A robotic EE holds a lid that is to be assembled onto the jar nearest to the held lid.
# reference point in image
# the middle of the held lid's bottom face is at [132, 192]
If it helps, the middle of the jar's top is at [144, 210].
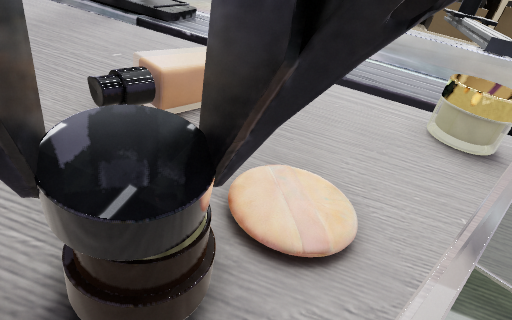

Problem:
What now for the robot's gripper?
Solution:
Tilt the lid's top 9.2° away from the viewer, pivoting on its lower end. Shift the lid 3.5 mm to the right and 2.6 mm toward the viewer. Then slide it straight on.
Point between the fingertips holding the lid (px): [133, 194]
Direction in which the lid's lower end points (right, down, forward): [-0.23, 0.73, 0.65]
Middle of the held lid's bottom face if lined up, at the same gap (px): [145, 198]
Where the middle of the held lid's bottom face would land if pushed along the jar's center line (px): [132, 204]
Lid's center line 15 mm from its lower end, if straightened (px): [132, 149]
